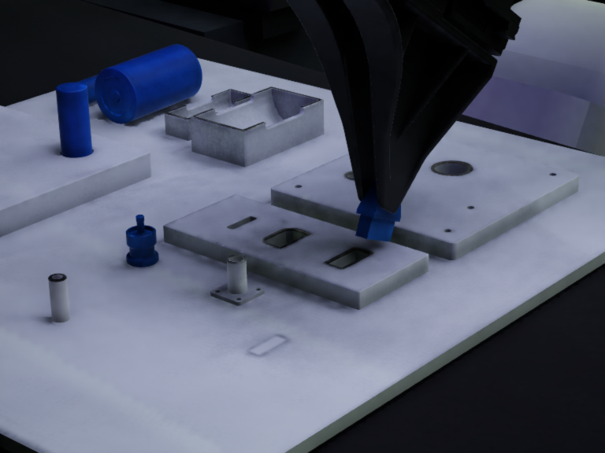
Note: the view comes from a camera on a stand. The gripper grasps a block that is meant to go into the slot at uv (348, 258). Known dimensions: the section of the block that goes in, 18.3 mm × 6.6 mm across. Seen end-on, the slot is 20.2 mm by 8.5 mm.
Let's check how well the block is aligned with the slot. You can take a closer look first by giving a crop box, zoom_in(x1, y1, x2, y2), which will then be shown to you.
zoom_in(330, 170, 480, 320)
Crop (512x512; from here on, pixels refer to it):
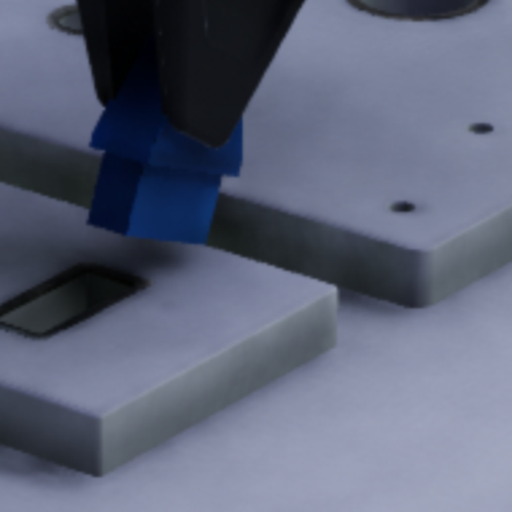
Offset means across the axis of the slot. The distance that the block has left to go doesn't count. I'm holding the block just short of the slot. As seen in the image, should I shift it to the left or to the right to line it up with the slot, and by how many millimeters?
To the left, 10.6 mm
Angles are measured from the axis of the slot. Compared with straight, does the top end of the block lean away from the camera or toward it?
away
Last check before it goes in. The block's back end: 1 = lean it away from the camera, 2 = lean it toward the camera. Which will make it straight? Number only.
2
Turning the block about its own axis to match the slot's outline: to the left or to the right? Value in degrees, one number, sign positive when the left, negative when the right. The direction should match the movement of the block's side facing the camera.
0
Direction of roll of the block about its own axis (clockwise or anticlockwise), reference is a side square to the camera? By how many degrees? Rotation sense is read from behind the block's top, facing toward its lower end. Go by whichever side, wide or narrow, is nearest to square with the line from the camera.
clockwise, 35 deg
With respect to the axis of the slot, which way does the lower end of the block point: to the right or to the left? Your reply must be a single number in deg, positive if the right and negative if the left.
-14
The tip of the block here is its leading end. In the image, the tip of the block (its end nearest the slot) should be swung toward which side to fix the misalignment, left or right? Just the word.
right
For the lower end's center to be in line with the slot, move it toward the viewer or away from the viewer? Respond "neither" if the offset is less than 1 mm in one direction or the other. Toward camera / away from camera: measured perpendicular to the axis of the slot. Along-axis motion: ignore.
toward
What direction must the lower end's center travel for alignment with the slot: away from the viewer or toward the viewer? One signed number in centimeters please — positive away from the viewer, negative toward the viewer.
-0.94
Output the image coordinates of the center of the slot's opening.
(64, 300)
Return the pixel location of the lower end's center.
(146, 234)
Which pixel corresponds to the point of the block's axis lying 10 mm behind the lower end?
(164, 160)
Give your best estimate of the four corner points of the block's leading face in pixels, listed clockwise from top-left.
(85, 223), (165, 233), (205, 245), (126, 236)
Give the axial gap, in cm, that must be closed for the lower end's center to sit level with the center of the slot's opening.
0.51 cm
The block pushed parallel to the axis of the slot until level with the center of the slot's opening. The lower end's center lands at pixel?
(146, 270)
